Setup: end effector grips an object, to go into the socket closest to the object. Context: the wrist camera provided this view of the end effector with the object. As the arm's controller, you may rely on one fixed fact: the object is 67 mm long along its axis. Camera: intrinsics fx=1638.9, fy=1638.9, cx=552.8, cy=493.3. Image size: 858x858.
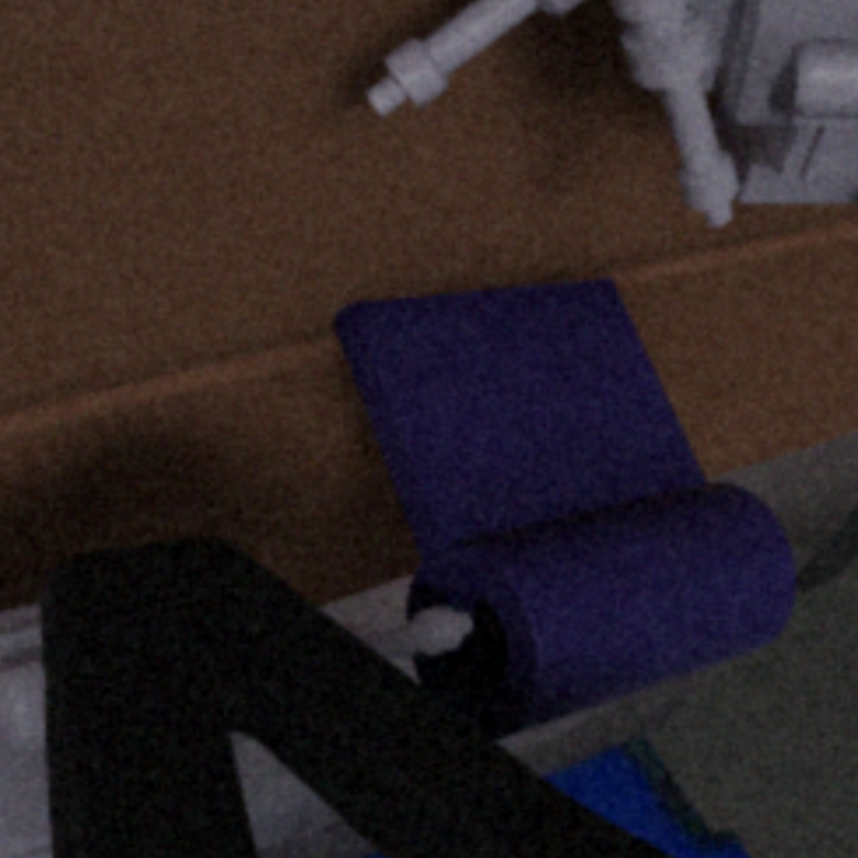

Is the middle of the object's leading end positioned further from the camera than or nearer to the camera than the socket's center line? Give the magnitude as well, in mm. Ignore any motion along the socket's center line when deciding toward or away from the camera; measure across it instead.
2.7 mm nearer

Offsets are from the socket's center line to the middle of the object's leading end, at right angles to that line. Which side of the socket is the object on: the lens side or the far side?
the lens side

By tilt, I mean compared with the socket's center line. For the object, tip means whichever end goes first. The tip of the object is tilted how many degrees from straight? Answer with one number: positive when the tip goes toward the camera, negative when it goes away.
-5°

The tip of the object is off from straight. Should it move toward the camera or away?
toward

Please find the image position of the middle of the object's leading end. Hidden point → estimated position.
(464, 622)

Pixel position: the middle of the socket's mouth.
(468, 642)

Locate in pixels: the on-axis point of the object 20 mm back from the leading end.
(305, 668)

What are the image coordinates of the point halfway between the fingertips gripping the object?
(46, 689)

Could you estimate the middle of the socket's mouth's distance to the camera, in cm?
16.3 cm

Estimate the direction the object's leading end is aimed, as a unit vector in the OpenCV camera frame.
[0.66, -0.14, 0.74]

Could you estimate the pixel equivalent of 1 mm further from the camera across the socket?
6.3

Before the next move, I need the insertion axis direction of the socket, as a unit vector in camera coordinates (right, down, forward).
[0.72, -0.16, 0.68]

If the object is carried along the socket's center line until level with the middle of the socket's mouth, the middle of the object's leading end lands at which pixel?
(479, 618)
